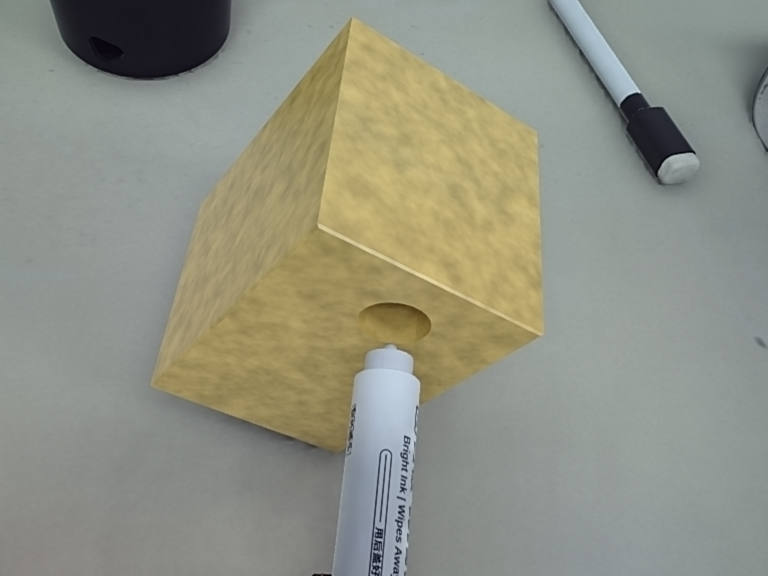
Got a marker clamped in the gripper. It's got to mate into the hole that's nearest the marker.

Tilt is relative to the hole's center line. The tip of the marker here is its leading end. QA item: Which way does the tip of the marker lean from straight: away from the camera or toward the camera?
The tip leans 7° toward the camera.
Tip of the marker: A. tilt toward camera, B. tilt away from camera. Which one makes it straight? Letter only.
B
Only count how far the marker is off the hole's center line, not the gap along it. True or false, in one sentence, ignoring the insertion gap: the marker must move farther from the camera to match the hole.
False, it must not move farther from the camera.
